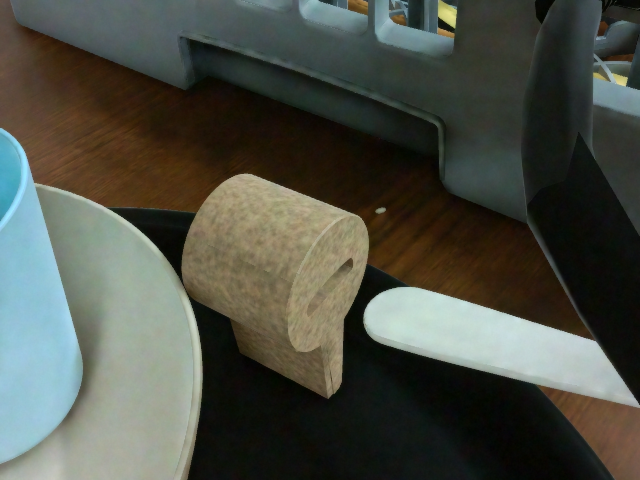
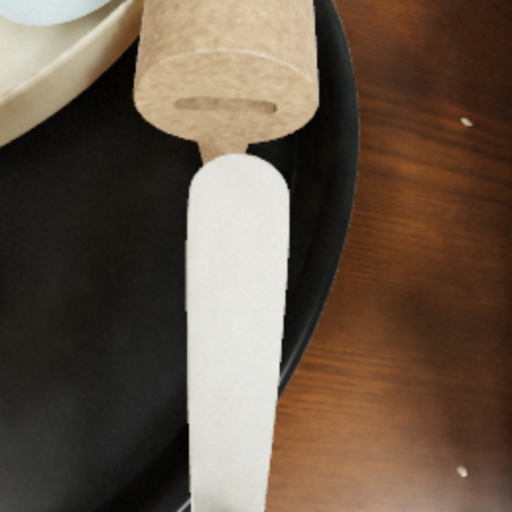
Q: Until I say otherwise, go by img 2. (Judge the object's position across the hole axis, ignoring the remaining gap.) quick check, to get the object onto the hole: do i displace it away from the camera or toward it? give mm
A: toward the camera, 6.0 mm

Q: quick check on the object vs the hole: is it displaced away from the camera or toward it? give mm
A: away from the camera, 6.0 mm

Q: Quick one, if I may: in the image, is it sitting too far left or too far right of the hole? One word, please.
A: right

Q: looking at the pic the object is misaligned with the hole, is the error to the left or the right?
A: to the right

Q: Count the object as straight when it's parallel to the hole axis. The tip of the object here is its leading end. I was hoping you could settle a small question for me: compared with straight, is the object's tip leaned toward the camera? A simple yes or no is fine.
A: No
